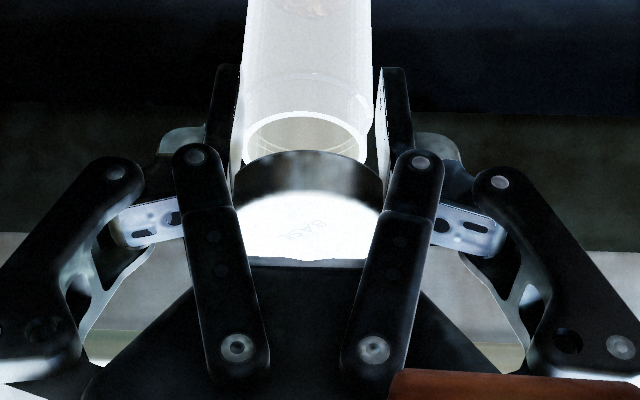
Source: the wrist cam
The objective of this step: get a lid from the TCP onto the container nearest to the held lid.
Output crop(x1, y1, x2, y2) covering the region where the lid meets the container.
crop(170, 20, 430, 280)
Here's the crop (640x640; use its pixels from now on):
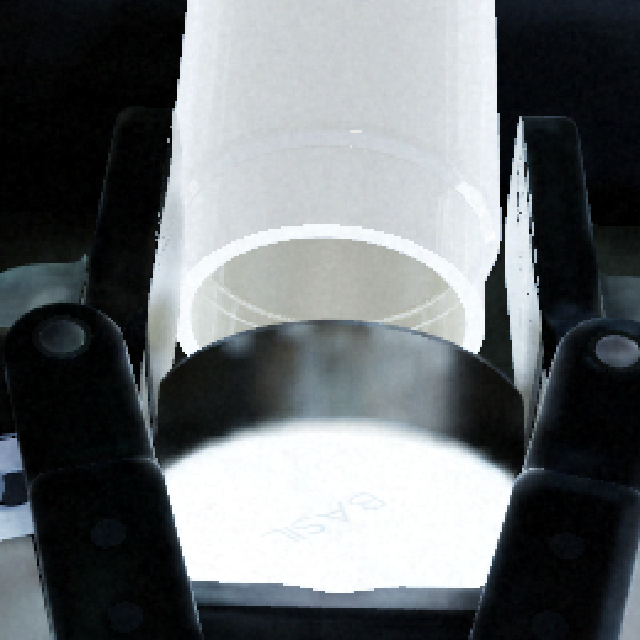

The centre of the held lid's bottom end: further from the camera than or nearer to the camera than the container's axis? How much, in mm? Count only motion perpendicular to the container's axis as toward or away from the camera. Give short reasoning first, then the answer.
Leading end at [339, 427], container at [328, 326]
Gap along the axis ≈ 17.9 mm
Pushed straight on, it lands at [344, 304]
Its miss has a component of 23.3 px nearer to the camera
Scale that way ≈ 5.03 px/mm
Offset = 23.3 / 5.03 = 4.6 mm
=> nearer, 4.6 mm

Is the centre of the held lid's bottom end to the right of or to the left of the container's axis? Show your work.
Leading end at [339, 427], container at [328, 326]
Gap along the axis ≈ 17.9 mm
Pushed straight on, it lands at [344, 304]
Its miss has a component of 15.2 px to the right
Scale that way ≈ 8.23 px/mm
Offset = 15.2 / 8.23 = 1.8 mm
=> right

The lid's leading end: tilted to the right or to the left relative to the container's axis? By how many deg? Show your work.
Leading end at [339, 427]
10 mm back along its center line: [336, 504]
If it were straight, that would be at [336, 502]
The difference has a component of 0.8 px to the right
At about 8.95 px/mm, that's 0.8 / 8.95 = 0.1 mm
Its back end leans asin(0.1 / 10) = 1° that way, so its leading end points to the left
=> left, 1°

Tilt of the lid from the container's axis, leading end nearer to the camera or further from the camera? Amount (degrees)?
nearer, 2°

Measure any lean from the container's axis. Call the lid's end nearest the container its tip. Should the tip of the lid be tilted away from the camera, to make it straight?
Yes

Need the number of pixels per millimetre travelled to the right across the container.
8.2

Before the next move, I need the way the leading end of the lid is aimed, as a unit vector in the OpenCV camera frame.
[0.02, -0.86, 0.52]
